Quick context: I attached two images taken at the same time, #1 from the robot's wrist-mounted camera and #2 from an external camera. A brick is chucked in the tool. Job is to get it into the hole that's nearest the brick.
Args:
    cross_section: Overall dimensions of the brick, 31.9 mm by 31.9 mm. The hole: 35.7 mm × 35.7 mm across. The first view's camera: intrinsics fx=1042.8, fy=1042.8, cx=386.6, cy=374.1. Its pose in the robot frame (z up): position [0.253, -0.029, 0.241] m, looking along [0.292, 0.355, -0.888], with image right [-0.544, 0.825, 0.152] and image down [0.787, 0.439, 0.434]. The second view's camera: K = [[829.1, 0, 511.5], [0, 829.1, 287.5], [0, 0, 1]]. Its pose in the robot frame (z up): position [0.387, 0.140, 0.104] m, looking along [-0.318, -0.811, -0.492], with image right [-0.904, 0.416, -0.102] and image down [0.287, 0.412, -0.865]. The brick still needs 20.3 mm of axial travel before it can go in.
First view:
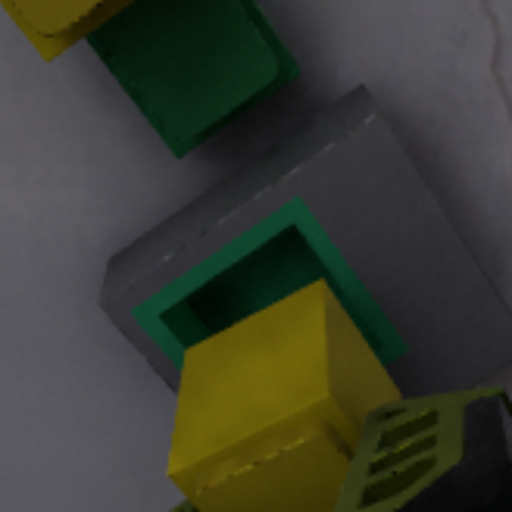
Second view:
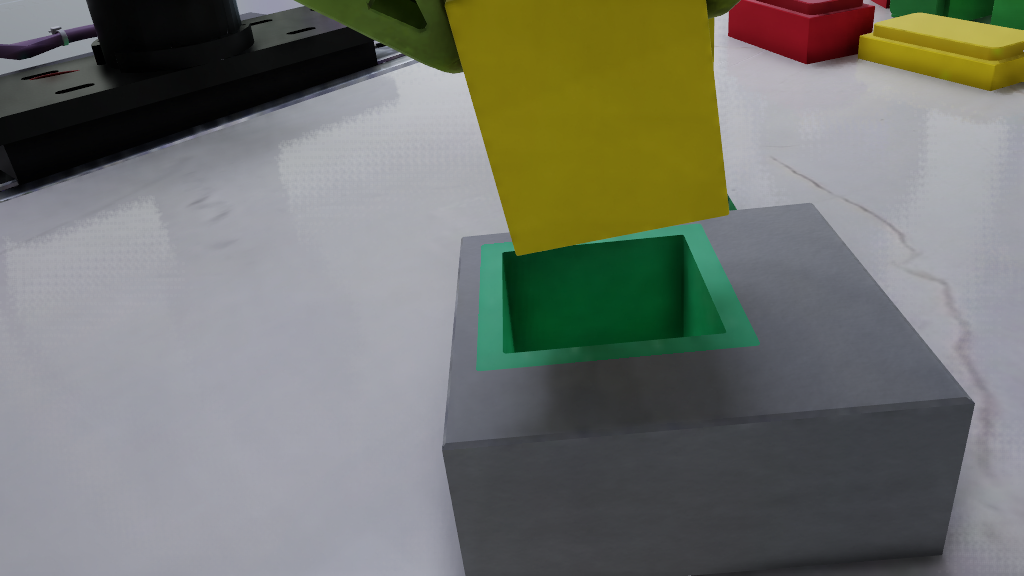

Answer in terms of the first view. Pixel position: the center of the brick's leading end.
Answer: [295, 372]

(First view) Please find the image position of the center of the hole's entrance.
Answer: [273, 331]

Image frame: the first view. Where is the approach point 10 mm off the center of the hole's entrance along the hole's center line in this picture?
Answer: [276, 350]

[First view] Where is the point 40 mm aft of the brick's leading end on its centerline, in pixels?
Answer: [296, 503]

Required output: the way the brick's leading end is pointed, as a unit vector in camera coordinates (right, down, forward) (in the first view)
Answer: [-0.08, -0.56, 0.82]

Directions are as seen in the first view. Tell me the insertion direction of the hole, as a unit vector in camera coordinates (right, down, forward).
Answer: [-0.15, -0.43, 0.89]

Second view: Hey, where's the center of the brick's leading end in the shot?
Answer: [612, 185]

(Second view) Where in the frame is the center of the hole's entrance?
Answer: [602, 288]

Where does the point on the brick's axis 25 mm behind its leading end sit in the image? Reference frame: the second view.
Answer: [583, 37]

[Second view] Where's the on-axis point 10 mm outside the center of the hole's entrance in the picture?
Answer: [599, 237]

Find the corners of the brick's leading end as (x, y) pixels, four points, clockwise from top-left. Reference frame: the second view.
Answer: [519, 162], [695, 124], [730, 215], [515, 256]

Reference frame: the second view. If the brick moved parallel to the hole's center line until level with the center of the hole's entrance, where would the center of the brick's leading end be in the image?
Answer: [617, 292]

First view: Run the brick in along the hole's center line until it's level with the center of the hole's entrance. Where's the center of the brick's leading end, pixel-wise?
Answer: [288, 332]

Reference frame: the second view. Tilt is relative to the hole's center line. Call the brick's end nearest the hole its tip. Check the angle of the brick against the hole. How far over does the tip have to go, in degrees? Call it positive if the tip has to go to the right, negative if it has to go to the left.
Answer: -8°

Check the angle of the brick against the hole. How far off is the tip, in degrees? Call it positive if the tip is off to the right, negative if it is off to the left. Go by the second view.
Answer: +8°

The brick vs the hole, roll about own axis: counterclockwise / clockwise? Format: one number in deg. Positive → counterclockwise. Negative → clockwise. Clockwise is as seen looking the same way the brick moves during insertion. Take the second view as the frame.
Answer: -3

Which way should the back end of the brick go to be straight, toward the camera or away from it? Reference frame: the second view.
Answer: Away from the camera, by 5°.

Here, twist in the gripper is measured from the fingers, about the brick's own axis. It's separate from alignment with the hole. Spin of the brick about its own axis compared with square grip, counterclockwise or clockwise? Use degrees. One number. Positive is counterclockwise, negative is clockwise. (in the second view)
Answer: 1

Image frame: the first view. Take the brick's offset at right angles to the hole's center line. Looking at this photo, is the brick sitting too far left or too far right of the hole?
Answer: It's sitting too far right.

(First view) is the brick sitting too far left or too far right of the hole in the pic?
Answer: too far right
